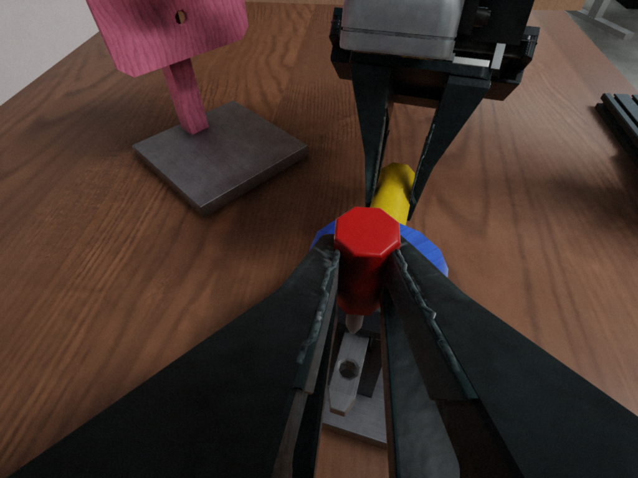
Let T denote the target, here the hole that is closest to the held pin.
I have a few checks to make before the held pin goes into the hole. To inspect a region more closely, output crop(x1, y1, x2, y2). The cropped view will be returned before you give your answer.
crop(250, 260, 410, 420)
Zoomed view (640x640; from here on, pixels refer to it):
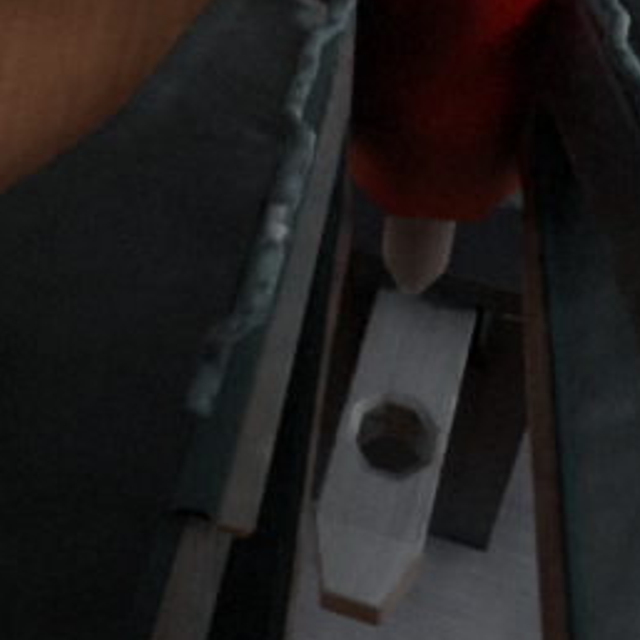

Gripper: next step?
Tilt the held pin's rear end 3° away from the viewer, pivoting on its bottom. Move the held pin 3 mm toward the viewer. Then guide it straight in.

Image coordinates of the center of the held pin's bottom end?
[411, 282]

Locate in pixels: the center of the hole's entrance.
[392, 433]

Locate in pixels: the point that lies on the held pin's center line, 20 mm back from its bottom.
[426, 176]

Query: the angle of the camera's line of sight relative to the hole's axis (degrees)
21

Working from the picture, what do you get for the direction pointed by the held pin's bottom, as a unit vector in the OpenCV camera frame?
[0.01, 0.61, 0.79]

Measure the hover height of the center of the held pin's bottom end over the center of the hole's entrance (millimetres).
28

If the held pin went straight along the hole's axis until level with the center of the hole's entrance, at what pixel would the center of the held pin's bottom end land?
[393, 406]

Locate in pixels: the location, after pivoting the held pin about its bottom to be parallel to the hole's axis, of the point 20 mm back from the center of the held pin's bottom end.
[427, 165]

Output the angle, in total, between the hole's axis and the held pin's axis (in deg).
3
